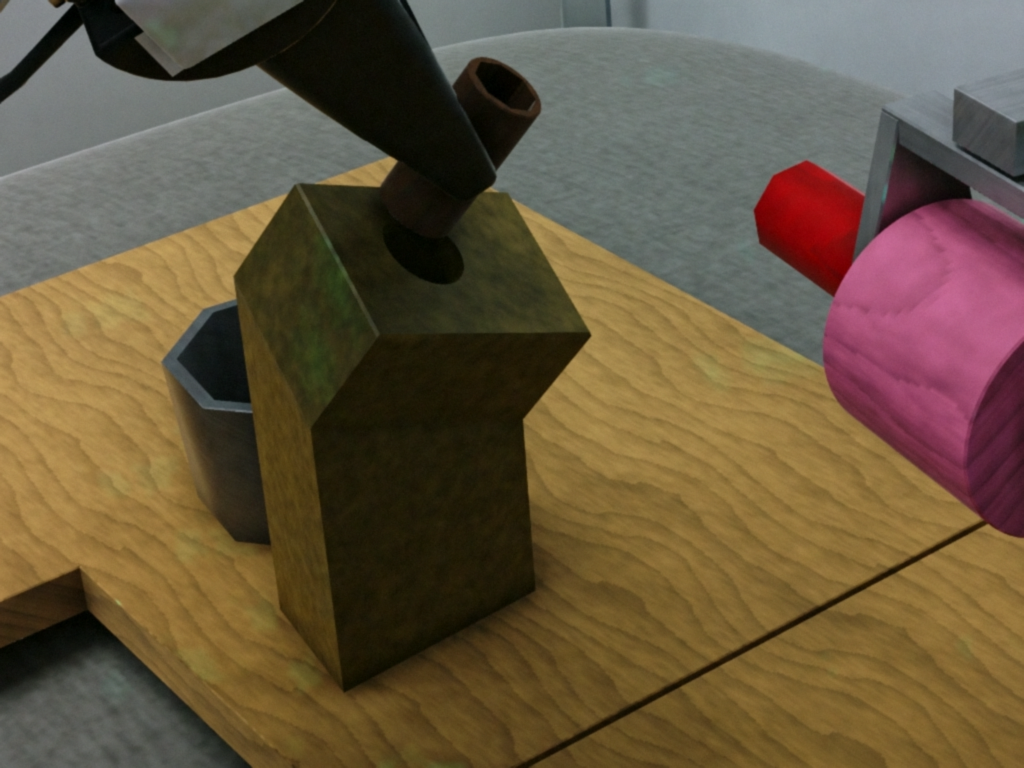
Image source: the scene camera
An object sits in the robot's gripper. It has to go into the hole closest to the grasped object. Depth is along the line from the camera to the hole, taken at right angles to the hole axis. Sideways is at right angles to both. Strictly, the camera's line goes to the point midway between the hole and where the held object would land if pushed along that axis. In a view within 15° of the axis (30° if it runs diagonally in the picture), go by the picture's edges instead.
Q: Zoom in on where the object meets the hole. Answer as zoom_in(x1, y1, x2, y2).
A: zoom_in(260, 0, 600, 340)
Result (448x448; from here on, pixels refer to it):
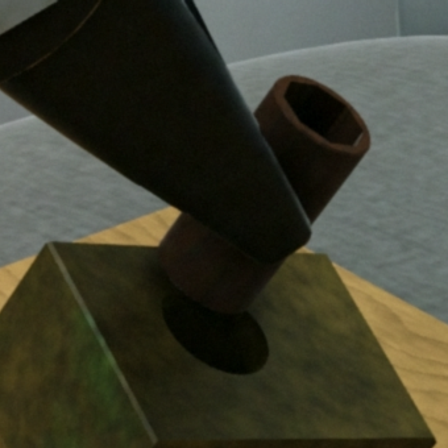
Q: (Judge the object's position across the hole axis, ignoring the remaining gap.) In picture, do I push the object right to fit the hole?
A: Yes
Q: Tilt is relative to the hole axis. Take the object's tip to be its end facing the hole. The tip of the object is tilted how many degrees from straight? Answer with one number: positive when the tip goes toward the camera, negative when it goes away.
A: +4°
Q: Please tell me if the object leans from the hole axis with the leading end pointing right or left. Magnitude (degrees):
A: left, 1°
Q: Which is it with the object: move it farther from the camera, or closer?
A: Move it closer to the camera, 5.5 mm.
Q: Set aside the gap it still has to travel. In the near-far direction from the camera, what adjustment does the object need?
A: Move it nearer the camera.
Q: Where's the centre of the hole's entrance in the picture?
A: (215, 328)
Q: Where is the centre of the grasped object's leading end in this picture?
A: (204, 274)
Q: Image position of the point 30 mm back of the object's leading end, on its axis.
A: (323, 113)
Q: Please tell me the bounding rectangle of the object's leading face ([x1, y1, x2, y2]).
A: [156, 235, 252, 314]
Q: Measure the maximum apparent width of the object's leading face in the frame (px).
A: 111 px
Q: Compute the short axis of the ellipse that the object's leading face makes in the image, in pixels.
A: 55 px
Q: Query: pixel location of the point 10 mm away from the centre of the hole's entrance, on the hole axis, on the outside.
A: (252, 278)
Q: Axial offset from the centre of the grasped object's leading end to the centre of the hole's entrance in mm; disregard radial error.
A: 2.3 mm
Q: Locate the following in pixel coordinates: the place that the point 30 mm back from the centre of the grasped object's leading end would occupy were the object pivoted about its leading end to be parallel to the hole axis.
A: (317, 117)
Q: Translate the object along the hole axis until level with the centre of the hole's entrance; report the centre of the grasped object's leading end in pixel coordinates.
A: (196, 286)
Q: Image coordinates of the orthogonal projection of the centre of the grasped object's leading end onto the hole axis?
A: (223, 317)
